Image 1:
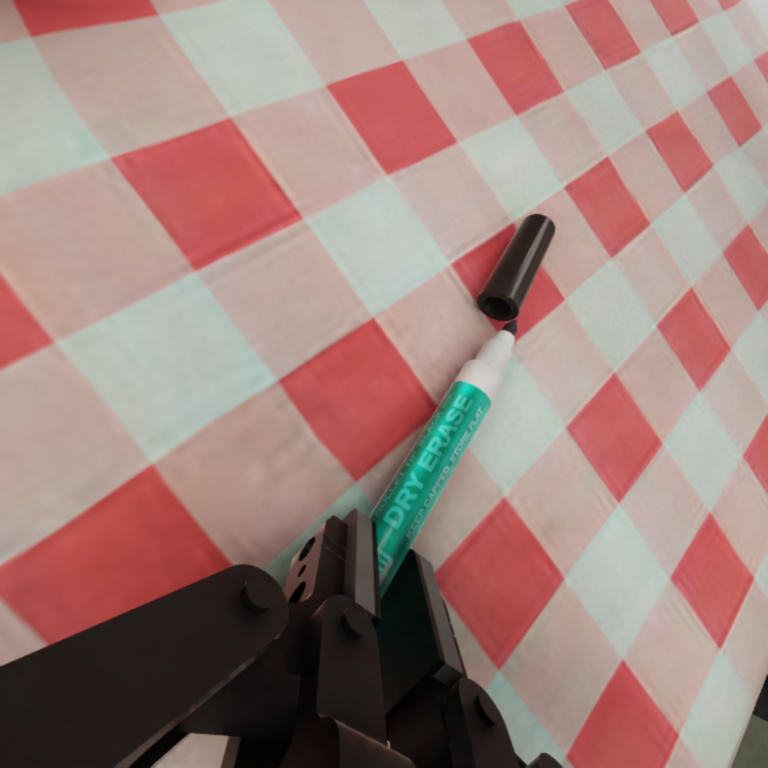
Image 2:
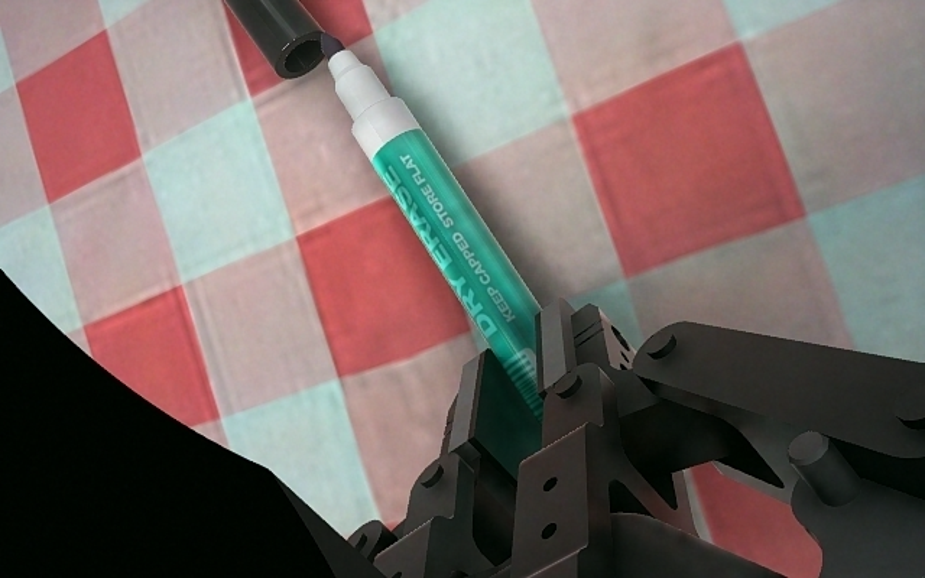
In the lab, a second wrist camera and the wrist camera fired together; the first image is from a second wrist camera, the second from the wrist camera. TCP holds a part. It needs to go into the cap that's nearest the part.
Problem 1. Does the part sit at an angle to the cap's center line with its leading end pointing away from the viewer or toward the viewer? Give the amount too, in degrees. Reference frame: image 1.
Away, 2°
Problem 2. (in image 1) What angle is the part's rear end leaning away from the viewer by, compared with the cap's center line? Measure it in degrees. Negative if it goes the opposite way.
-2
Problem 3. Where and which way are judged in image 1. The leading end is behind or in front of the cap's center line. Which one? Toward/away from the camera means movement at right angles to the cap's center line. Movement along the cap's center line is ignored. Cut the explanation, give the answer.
Behind
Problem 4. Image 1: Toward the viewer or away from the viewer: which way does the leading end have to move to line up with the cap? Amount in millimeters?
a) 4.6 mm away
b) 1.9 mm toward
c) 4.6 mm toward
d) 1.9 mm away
b
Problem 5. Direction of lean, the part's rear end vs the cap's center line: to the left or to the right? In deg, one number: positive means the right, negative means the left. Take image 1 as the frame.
-4
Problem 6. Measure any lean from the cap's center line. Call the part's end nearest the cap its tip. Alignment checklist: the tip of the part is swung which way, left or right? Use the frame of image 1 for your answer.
right
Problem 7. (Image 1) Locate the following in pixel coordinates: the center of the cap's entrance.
(497, 307)
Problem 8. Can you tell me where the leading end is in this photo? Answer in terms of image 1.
(515, 320)
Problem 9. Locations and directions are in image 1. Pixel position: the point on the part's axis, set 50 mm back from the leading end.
(451, 427)
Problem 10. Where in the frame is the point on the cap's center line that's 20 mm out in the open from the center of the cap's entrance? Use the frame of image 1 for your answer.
(475, 348)
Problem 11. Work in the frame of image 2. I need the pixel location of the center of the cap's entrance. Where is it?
(303, 56)
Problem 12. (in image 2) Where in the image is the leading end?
(323, 33)
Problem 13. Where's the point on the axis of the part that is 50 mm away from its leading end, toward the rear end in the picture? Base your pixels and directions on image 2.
(428, 194)
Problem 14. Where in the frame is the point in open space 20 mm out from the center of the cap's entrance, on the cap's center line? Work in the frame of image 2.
(347, 114)
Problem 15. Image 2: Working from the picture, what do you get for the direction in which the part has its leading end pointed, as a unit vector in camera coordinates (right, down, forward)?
[-0.53, -0.83, 0.18]
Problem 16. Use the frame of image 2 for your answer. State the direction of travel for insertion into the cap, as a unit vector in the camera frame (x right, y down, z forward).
[-0.59, -0.78, 0.20]
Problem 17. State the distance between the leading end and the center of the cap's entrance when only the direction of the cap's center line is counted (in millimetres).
0.9 mm
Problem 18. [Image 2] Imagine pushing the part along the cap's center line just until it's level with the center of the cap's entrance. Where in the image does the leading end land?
(321, 31)
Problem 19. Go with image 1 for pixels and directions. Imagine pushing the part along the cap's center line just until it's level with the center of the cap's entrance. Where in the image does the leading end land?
(516, 318)
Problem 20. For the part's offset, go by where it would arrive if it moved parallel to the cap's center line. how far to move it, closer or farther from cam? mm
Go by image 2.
farther, 4.0 mm
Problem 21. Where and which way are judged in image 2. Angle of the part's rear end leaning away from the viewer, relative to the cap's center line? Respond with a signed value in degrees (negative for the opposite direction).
1
